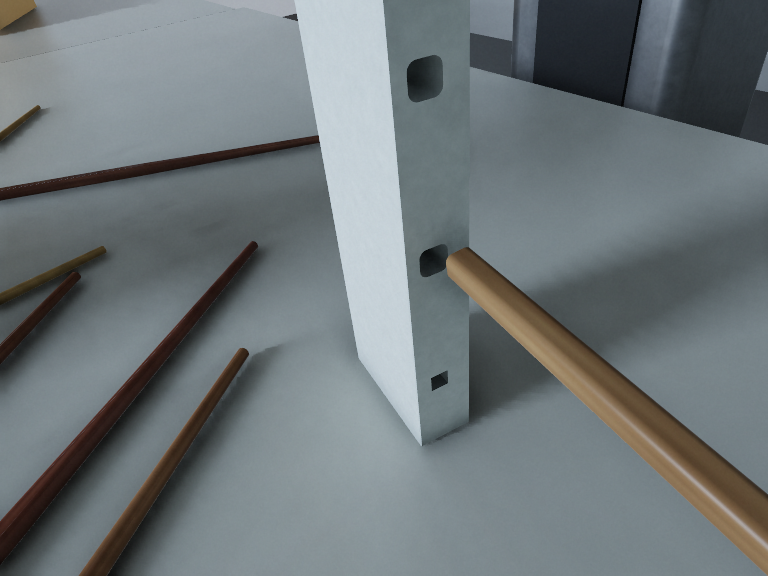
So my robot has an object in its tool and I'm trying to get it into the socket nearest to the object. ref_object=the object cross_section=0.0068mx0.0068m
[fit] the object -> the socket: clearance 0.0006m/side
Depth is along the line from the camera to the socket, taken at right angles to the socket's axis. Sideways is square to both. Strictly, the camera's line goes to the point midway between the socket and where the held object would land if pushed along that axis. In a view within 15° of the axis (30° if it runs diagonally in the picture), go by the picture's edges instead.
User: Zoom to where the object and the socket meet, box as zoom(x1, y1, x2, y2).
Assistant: zoom(400, 170, 560, 330)
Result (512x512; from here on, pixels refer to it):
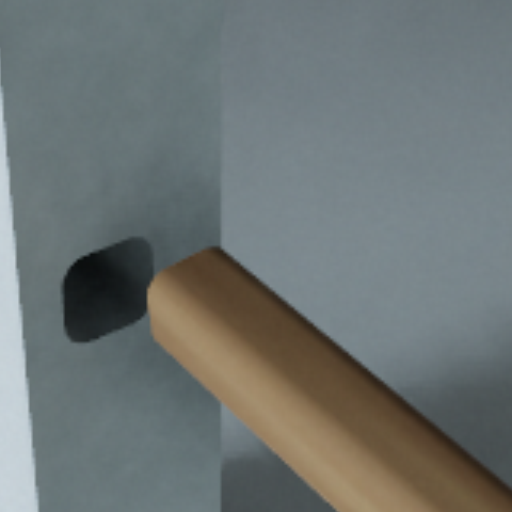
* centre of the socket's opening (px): [108, 291]
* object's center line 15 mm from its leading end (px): [312, 403]
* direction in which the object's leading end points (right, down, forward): [-0.45, -0.52, 0.72]
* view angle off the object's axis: 47 degrees
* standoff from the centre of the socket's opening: 7.1 mm
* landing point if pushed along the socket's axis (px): [129, 244]

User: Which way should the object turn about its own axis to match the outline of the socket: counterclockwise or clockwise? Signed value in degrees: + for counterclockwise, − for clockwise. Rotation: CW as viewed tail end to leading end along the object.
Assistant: -6

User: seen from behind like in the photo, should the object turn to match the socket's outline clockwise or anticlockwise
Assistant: clockwise
